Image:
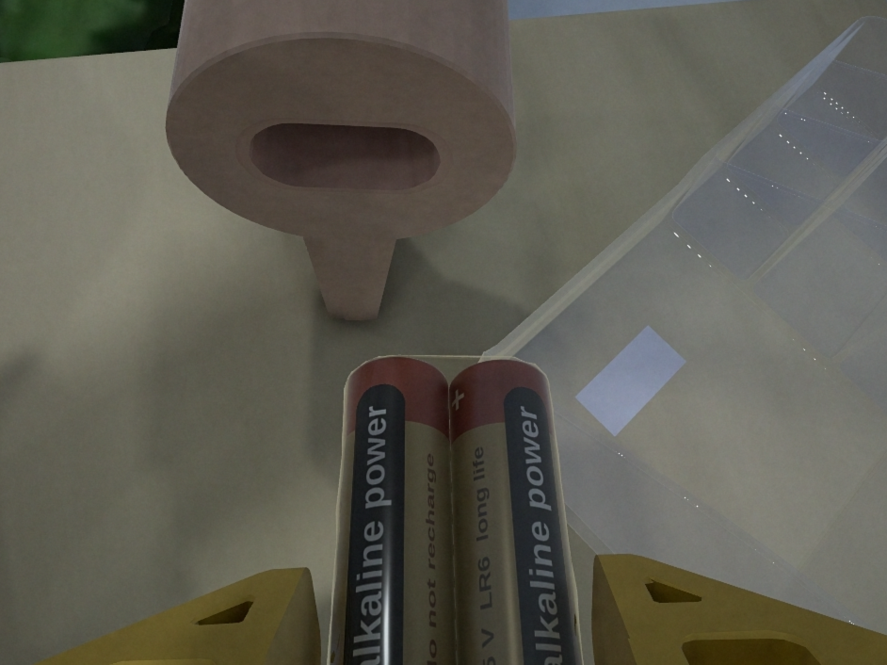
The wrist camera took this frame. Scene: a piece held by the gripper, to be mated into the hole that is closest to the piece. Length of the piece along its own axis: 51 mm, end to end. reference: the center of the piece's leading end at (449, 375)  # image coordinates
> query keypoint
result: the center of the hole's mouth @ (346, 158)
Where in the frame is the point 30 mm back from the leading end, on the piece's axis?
(456, 589)
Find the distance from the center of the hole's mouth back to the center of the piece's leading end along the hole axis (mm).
44.9 mm
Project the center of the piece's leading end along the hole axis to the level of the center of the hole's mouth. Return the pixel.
(444, 118)
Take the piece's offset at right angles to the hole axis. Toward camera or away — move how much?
12.3 mm away from the camera.
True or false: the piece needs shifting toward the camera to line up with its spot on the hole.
False
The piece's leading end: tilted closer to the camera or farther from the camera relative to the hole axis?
Farther
